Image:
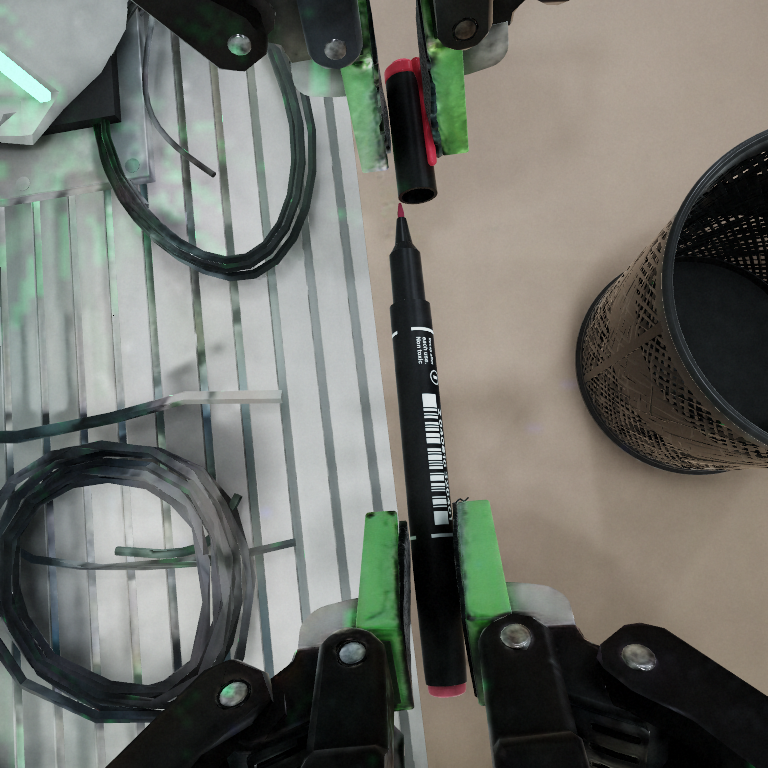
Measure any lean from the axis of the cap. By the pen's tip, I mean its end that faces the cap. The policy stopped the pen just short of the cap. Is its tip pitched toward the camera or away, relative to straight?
Its tip is pitched away from the camera.
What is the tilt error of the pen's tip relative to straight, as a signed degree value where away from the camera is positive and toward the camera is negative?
+8°
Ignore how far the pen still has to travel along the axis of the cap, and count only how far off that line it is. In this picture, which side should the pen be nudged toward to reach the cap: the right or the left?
It should be nudged toward the right.
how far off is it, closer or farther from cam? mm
farther, 2 mm
